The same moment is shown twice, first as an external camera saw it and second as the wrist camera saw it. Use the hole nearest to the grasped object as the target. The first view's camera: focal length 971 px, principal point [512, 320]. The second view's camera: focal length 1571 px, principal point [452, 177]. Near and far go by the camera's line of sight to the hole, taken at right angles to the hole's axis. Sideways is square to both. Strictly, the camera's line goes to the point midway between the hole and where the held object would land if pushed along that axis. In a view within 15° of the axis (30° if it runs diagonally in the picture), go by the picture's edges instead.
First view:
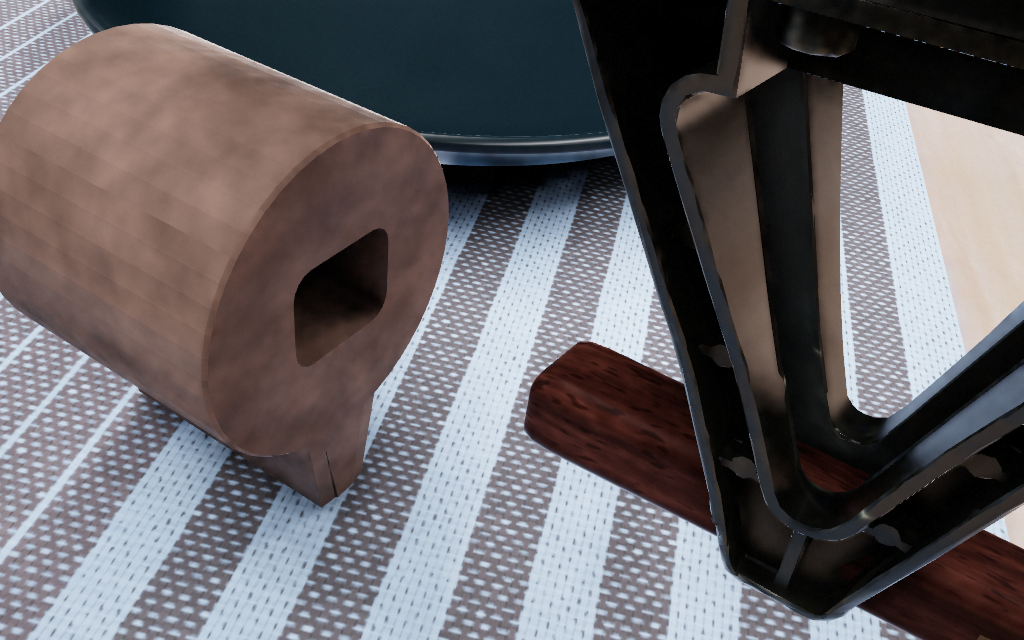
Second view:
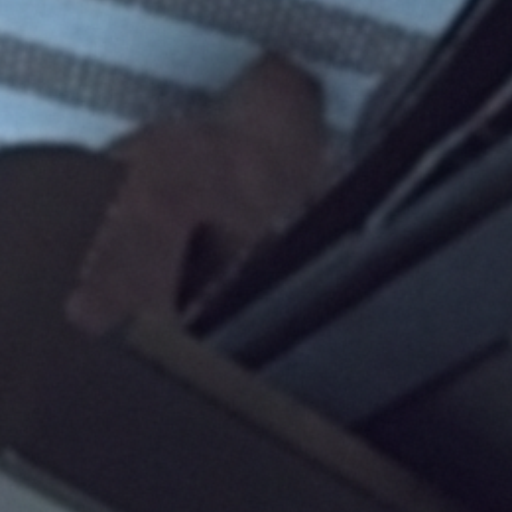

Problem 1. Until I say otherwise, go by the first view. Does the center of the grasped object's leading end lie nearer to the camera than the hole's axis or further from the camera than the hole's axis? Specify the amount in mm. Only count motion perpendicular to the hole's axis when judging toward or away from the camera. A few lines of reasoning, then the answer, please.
The first view: leading end at [549, 384], hole at [343, 297]
The second view: leading end at [397, 159], hole at [250, 300]
Let g be the gap along the axis, d the offset away from the first view's camera, and s the offset downward in the first view
s ≈ -2.5 mm
In the first view it looks 29.2 mm out along the axis: 0.85 g + 0.52 d + 0.01 s = 29.2
In the second view it looks -2.2 mm across the axis (down is positive): -0.97 d + 0.23 s = -2.2
Solving: g = 33.4 mm, d = 1.7 mm
Answer: Further, 1.7 mm
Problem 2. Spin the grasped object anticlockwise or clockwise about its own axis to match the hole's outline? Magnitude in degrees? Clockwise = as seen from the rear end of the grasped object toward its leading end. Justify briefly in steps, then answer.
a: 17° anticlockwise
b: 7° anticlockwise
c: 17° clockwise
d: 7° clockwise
Across its leading end, its midline runs from [543, 414] to [556, 352]
Matched to the hole, that would run from [545, 412] to [553, 354]
So it's rolled about 7° clockwise
Answer: b
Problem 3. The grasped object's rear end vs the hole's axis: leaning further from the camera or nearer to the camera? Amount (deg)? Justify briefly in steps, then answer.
Leading end at [549, 384]
50 mm back along its center line: [924, 571]
If it were straight, that would be at [921, 575]
The difference has a component of 0.9 px nearer to the camera
At about 0.75 px/mm, that's 0.9 / 0.75 = 1.2 mm
Its rear end leans asin(1.2 / 50) = 1° that way, so its leading end points further from the camera
Answer: Nearer, 1°
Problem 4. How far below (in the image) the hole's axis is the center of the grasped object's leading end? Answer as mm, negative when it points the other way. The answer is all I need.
-2.5
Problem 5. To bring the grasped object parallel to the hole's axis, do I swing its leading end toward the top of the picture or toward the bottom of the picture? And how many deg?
Up, 1°
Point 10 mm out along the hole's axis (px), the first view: [398, 325]
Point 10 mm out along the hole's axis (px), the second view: [297, 263]
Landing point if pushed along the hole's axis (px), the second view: [230, 293]
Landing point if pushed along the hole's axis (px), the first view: [356, 284]
